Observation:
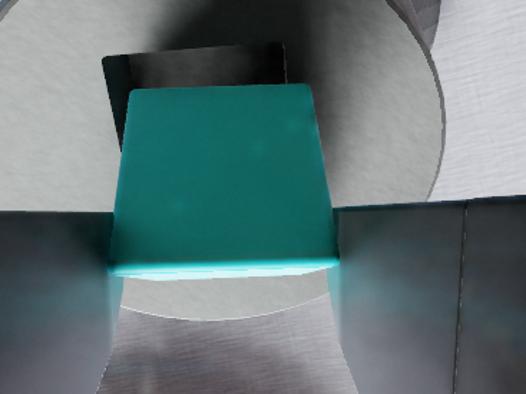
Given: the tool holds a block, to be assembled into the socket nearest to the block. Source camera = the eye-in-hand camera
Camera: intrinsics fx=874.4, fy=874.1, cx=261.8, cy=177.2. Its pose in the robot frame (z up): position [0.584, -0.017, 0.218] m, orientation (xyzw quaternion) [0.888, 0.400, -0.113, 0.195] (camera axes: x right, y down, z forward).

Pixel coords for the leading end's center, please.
(224, 185)
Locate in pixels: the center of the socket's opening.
(207, 156)
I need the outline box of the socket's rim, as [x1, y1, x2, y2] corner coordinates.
[100, 41, 298, 253]
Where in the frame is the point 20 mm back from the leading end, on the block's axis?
(226, 266)
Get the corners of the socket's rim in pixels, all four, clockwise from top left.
(100, 56), (284, 41), (298, 241), (142, 253)
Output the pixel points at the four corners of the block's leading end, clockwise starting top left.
(129, 86), (310, 80), (305, 268), (151, 274)
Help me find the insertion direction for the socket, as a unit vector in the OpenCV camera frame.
[-0.03, -0.61, 0.79]
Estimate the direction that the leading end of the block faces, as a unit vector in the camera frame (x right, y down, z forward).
[-0.05, -0.62, 0.79]
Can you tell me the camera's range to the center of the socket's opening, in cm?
15.0 cm
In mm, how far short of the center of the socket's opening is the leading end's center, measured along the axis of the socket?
3 mm
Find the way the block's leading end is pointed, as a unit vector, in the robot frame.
[-0.53, 0.00, -0.85]
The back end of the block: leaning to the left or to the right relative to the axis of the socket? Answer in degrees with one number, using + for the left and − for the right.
-1
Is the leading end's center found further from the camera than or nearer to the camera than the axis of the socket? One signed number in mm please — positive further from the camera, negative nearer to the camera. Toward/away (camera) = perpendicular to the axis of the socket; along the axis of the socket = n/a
4
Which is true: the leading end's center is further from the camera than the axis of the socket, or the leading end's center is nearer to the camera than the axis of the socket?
further
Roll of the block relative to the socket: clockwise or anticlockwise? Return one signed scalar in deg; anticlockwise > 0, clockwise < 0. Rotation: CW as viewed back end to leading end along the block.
-4
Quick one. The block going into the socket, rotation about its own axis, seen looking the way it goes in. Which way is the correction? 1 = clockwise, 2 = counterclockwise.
2
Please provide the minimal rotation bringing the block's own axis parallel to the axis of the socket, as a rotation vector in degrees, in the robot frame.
[0, -1, 0]
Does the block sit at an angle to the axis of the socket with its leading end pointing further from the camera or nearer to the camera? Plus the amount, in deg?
1 deg nearer
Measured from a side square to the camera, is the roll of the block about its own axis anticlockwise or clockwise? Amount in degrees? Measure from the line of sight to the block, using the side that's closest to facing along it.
1 deg anticlockwise
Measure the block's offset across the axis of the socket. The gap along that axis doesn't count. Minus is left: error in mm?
3 mm
